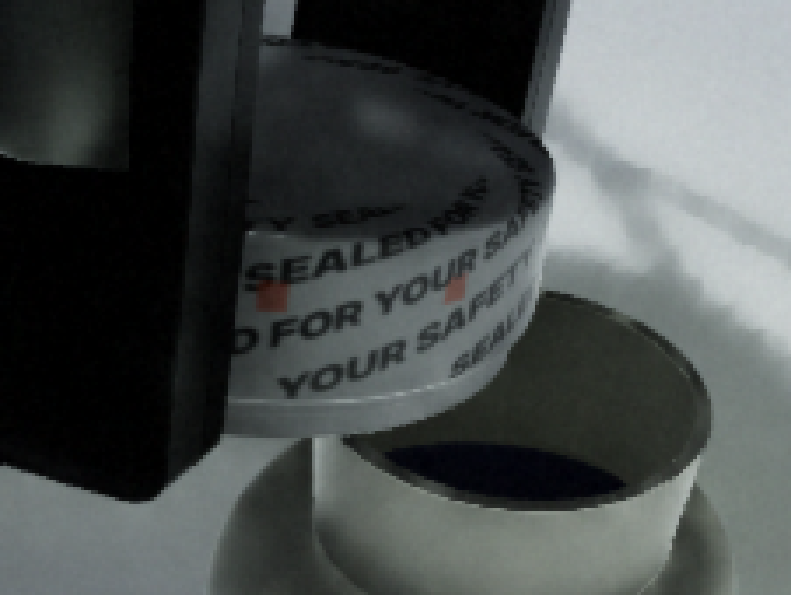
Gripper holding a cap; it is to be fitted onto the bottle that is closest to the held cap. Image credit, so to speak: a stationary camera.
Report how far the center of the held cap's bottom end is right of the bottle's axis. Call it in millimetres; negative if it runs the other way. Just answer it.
-20.3
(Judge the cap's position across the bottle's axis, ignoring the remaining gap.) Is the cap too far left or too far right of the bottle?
left
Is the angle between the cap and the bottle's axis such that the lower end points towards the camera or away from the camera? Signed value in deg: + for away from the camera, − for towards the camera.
-6
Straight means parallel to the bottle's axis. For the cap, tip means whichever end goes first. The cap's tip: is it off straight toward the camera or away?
Toward, by 6°.
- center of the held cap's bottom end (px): [265, 317]
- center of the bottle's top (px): [524, 385]
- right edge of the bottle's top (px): [713, 405]
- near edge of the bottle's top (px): [521, 510]
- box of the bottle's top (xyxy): [313, 281, 713, 510]
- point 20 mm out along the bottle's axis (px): [560, 192]
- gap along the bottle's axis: 3.7 mm
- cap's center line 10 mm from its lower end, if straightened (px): [273, 213]
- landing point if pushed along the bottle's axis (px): [262, 353]
